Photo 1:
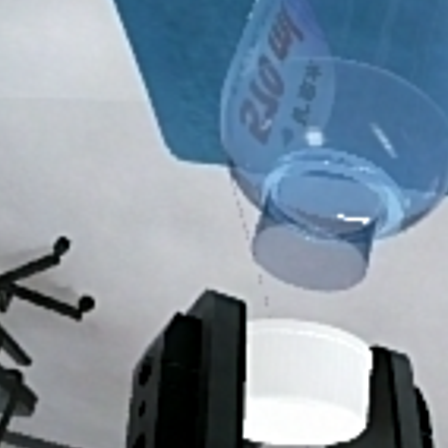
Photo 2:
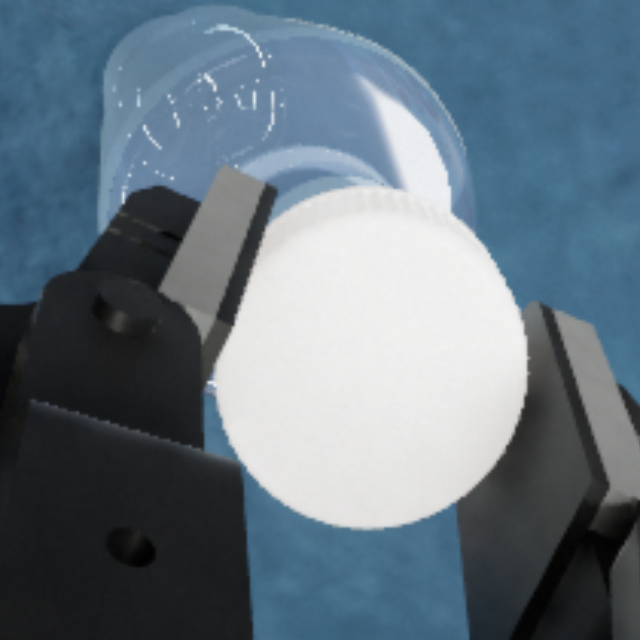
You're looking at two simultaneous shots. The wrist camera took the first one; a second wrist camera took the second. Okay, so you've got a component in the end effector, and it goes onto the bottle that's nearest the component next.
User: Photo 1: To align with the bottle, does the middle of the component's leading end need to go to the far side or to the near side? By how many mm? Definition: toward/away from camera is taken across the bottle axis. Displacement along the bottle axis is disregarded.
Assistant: 0 mm
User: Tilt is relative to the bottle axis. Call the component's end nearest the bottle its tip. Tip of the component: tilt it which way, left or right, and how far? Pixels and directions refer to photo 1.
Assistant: 10° to the right
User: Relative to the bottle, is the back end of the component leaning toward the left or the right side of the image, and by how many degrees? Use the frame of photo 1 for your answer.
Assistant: Toward the right side, 10 degrees
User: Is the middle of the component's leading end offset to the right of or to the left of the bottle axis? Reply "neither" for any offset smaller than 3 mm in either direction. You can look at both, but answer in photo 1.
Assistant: neither
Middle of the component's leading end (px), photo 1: [290, 352]
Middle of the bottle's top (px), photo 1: [330, 209]
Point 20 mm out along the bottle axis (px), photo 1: [310, 286]
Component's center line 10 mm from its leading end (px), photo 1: [286, 400]
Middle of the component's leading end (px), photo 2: [365, 332]
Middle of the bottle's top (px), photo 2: [306, 260]
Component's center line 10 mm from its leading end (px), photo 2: [370, 357]
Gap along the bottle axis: 35 mm
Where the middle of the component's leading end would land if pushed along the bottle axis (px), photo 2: [309, 258]
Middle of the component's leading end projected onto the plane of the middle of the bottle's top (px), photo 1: [328, 209]
